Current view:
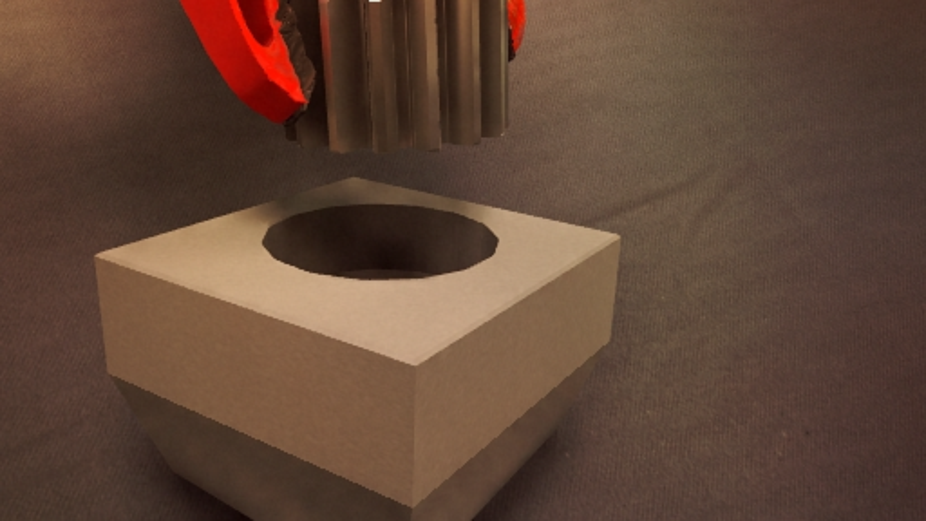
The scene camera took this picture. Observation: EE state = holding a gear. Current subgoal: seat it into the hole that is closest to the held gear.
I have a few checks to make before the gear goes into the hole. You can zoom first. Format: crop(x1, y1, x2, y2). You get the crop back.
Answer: crop(150, 0, 590, 440)
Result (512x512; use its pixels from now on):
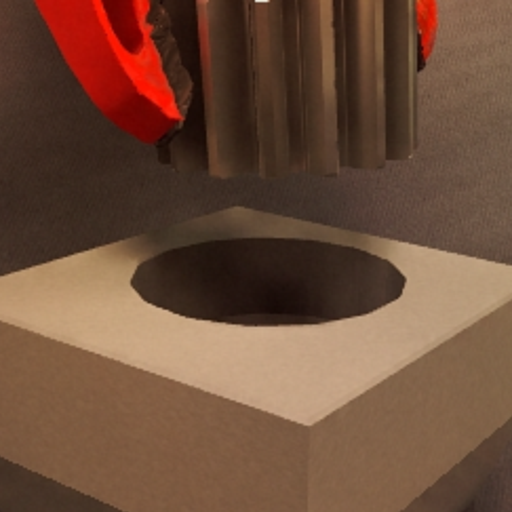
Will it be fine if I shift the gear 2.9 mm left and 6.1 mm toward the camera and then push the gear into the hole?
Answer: No. Swing the gear's back end 3.7° right, pivoting on its leading end. Then make that move, and slide it straight in.
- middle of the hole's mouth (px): (270, 276)
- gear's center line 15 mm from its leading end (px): (284, 59)
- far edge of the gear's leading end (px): (288, 131)
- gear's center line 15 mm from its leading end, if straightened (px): (290, 59)
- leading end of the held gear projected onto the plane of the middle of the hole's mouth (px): (287, 265)
